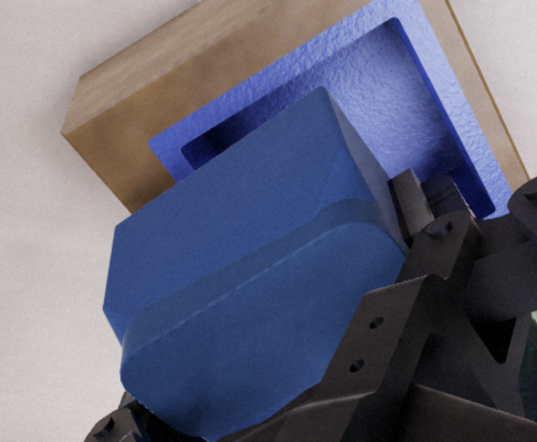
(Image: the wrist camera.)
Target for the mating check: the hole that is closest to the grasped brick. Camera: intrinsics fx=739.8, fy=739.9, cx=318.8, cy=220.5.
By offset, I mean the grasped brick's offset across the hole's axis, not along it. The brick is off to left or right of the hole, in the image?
Left

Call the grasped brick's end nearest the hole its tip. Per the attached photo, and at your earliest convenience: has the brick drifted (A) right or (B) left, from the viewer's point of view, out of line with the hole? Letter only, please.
B

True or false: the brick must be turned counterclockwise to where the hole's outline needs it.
False

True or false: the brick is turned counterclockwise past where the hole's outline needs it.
True

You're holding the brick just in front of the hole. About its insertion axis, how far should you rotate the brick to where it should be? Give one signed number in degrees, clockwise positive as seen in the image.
+4°

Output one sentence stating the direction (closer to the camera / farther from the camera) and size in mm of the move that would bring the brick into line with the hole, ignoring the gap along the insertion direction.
Move it 6 mm closer to the camera.
